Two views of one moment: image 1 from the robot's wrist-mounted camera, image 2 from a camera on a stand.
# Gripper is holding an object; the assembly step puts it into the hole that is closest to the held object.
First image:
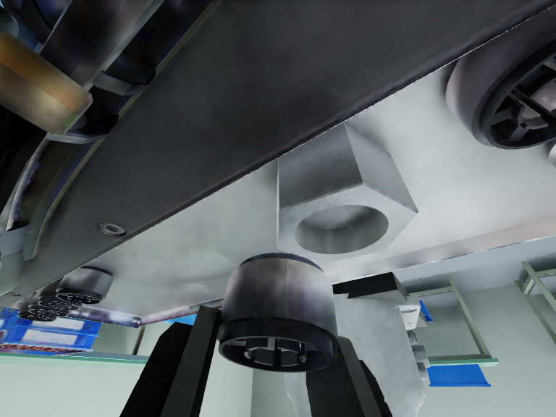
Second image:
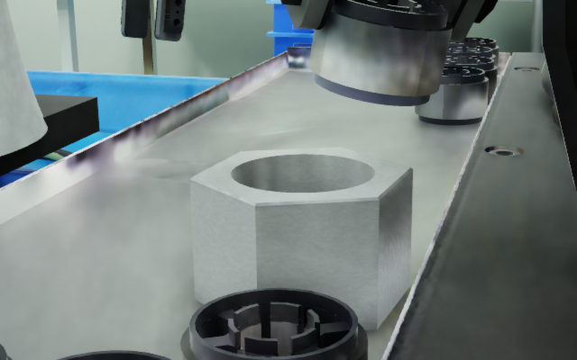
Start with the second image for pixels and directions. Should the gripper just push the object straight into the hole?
Not yet. Tilt the object's tail end 10.1 degrees left and 4.5 degrees farther from the camera, pivoting on its leading end. Shift the object 18 mm left and 16 mm closer to the camera. Then push it straight in.
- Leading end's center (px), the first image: (280, 280)
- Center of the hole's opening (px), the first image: (339, 233)
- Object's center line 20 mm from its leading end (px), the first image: (276, 341)
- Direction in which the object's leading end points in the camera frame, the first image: [0.08, -0.67, 0.74]
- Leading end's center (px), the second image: (371, 87)
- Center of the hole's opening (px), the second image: (302, 172)
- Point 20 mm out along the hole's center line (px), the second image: (302, 96)
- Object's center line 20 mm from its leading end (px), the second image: (385, 14)
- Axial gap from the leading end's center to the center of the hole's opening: 19 mm
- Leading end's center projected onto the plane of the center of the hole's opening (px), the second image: (370, 156)
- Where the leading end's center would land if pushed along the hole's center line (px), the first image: (280, 233)
